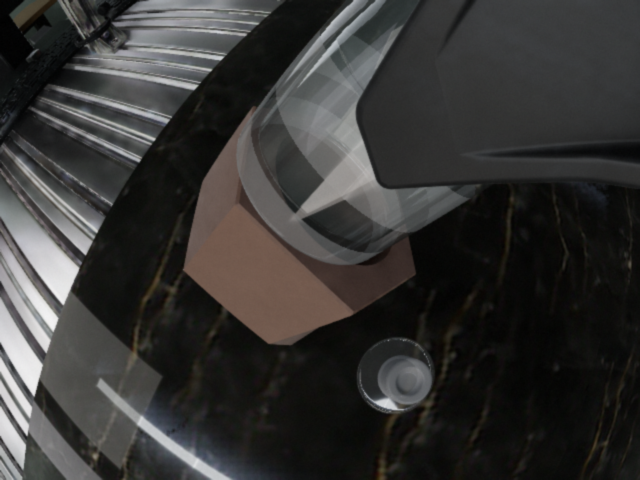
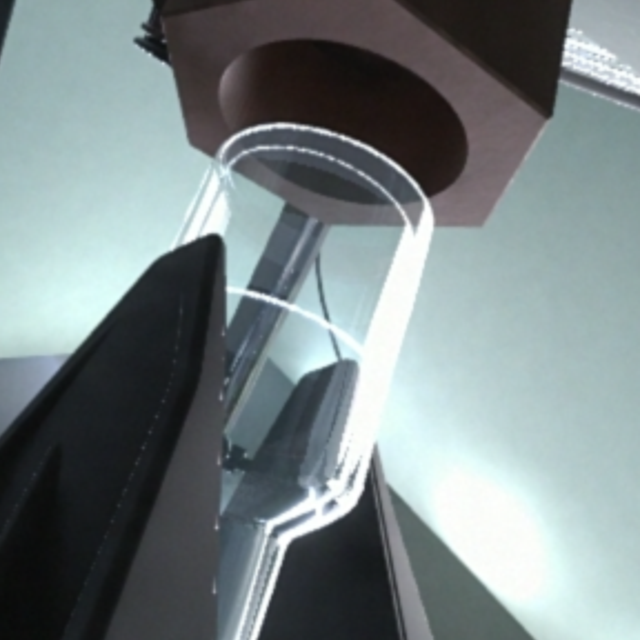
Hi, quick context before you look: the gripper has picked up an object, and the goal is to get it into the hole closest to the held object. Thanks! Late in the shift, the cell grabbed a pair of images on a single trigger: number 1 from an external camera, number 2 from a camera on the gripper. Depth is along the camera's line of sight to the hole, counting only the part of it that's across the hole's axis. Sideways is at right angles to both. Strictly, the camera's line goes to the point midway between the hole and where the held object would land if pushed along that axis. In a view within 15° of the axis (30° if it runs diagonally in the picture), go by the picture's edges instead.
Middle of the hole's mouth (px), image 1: (342, 192)
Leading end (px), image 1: (312, 186)
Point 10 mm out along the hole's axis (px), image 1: (366, 173)
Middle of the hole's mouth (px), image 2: (339, 134)
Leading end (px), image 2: (324, 190)
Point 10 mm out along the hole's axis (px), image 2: (323, 181)
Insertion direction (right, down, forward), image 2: [0.29, -0.86, 0.42]
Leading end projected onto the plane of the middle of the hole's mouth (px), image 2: (329, 177)
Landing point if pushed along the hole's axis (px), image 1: (305, 193)
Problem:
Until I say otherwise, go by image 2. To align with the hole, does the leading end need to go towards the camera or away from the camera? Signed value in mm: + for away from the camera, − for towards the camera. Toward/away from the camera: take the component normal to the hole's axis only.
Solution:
-14.9
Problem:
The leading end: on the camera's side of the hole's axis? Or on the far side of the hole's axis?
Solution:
Far side
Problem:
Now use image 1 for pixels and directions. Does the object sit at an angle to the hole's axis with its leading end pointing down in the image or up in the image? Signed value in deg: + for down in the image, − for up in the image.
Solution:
1
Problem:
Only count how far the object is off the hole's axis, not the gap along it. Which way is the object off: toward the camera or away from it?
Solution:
Toward the camera, 13.6 mm.
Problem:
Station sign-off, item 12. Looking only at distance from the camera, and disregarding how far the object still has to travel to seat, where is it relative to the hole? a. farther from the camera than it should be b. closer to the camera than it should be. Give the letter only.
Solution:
b
